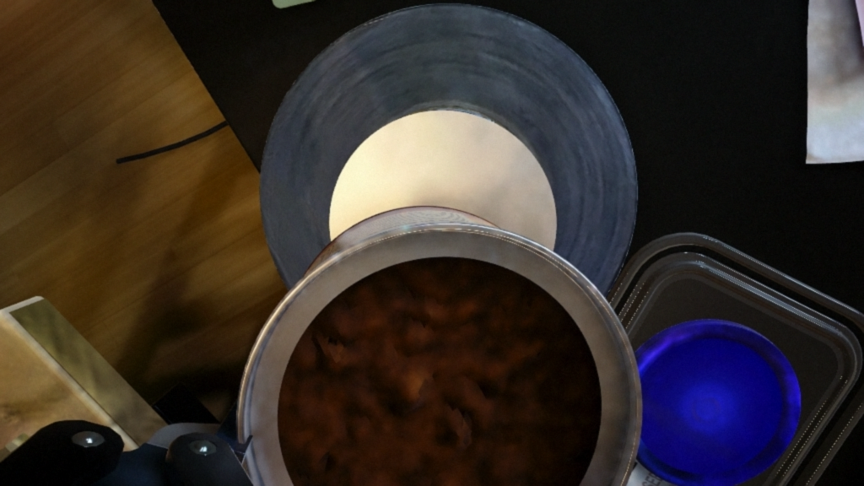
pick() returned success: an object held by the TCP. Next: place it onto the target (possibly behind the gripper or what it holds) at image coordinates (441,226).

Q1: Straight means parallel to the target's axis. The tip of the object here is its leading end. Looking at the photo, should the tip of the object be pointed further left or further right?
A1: It should be pointed further right.
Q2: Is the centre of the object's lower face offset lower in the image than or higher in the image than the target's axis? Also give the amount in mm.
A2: Lower, 35 mm
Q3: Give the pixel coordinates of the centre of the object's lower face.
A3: (424, 340)
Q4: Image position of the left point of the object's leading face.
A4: (286, 343)
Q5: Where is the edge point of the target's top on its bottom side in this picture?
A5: (441, 336)
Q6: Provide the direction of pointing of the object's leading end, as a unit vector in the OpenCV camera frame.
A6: [-0.09, -0.13, 0.99]
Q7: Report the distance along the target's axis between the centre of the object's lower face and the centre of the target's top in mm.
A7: Can't tell exactly when looking along the axis: about 0 to 12 mm. A look from the side would help.
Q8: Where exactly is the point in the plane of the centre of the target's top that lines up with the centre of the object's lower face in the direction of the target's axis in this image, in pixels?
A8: (425, 332)
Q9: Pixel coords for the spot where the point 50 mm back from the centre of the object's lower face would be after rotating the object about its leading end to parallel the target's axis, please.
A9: (408, 414)
